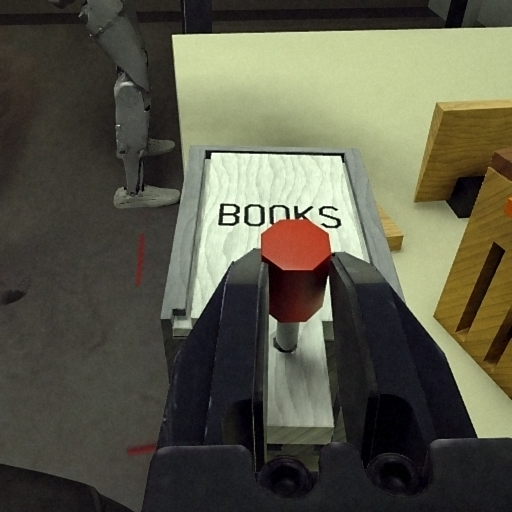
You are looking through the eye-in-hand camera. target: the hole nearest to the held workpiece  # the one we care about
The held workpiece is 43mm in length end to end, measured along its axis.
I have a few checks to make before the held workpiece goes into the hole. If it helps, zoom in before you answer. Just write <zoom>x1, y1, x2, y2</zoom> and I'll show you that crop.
<zoom>220, 240, 380, 400</zoom>
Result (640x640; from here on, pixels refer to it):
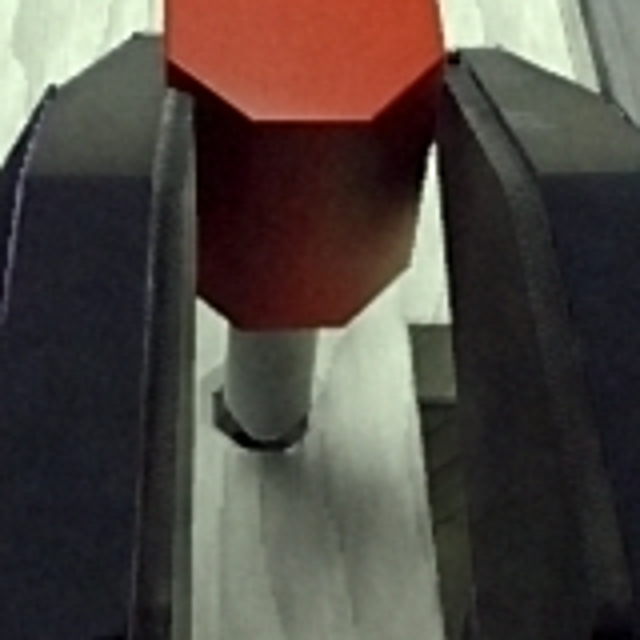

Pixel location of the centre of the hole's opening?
[263, 401]

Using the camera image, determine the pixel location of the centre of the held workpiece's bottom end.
[264, 422]

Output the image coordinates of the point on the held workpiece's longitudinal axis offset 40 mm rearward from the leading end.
[300, 48]

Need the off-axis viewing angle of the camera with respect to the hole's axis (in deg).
40°

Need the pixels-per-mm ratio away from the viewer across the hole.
10.9

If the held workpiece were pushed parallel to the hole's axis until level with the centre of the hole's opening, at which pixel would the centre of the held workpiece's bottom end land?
[262, 438]

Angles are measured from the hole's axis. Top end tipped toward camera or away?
toward

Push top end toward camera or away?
away

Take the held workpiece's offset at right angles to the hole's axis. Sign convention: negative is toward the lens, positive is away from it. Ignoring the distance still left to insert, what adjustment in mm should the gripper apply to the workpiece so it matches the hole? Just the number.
3.4

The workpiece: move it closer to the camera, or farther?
Farther

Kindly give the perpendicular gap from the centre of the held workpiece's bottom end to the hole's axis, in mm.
3.4 mm

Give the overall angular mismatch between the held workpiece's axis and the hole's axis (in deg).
8°
